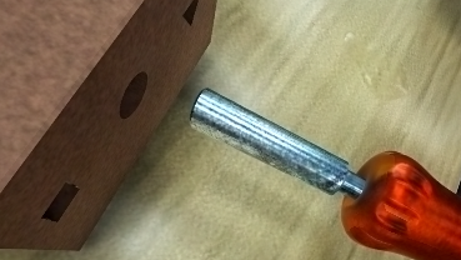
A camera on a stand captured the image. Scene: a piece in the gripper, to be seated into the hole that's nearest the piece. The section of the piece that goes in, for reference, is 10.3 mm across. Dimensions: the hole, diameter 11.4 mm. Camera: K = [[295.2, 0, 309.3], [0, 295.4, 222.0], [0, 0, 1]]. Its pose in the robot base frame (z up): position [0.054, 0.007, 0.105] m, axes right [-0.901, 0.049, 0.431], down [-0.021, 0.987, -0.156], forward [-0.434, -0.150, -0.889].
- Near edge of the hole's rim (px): (124, 91)
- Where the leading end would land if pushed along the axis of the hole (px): (148, 77)
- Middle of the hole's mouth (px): (134, 95)
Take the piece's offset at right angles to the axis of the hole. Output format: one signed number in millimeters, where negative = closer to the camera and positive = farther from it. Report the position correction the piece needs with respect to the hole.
-3.6
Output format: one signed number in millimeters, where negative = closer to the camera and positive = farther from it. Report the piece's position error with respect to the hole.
3.6
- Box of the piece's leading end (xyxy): [188, 86, 207, 126]
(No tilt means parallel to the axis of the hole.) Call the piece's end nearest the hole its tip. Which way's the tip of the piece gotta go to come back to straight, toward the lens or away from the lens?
Toward
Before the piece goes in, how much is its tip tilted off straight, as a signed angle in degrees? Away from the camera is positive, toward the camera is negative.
+5°
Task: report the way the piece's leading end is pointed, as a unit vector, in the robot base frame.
[0.91, -0.41, -0.11]
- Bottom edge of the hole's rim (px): (122, 119)
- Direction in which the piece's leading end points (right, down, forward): [-0.88, -0.40, -0.24]
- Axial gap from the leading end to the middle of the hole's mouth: 11.8 mm
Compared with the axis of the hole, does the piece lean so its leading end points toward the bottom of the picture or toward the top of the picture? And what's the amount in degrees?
Down, 4°
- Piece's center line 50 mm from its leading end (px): (368, 194)
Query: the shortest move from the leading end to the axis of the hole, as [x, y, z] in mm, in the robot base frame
[2.7, 5.7, 0.9]
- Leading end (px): (197, 107)
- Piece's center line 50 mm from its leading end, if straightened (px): (357, 202)
